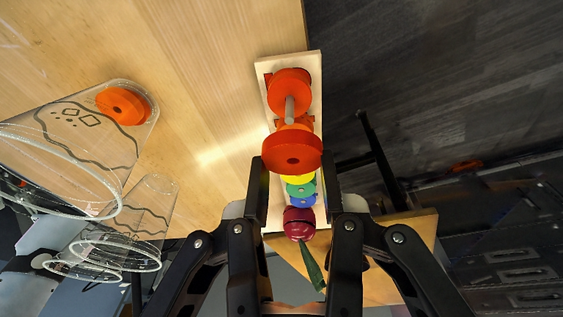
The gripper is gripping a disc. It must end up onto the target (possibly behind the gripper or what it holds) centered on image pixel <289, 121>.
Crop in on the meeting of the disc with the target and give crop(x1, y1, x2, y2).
crop(240, 90, 350, 200)
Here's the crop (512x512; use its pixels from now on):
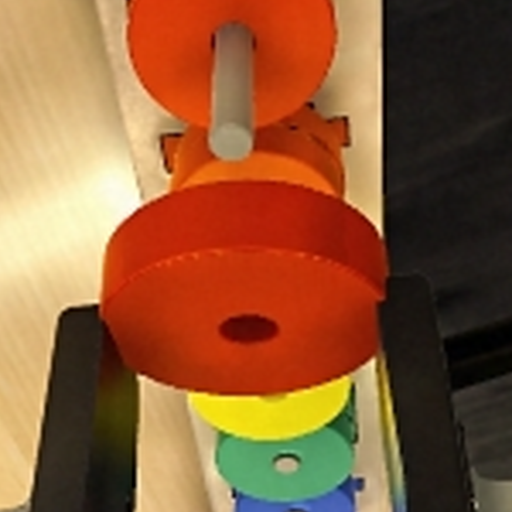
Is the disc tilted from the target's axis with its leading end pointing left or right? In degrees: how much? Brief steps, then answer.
Leading end at (243, 266)
10 mm back along its center line: (244, 332)
If it were straight, that would be at (243, 320)
The difference has a component of 1.9 px right
At about 8.02 px/mm, that's 1.9 / 8.02 = 0.2 mm
Its tail end leans asin(0.2 / 10) = 1° that way, so its leading end points left
=> left, 1°
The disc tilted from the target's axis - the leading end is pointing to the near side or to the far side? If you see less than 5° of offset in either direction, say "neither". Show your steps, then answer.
Leading end at (243, 266)
10 mm back along its center line: (244, 332)
If it were straight, that would be at (243, 320)
The difference has a component of 14.1 px to the far side
At about 5.64 px/mm, that's 14.1 / 5.64 = 2.5 mm
Its tail end leans asin(2.5 / 10) = 14° that way, so its leading end points to the near side
=> near side
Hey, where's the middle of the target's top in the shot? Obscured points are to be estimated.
(231, 144)
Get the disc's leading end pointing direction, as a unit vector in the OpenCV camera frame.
[0.02, -0.86, 0.51]
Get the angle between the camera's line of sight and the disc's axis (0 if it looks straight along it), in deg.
56°
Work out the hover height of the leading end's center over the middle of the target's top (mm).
27.8 mm
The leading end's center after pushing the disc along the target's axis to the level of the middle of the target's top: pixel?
(245, 144)
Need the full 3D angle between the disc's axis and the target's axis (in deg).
15°
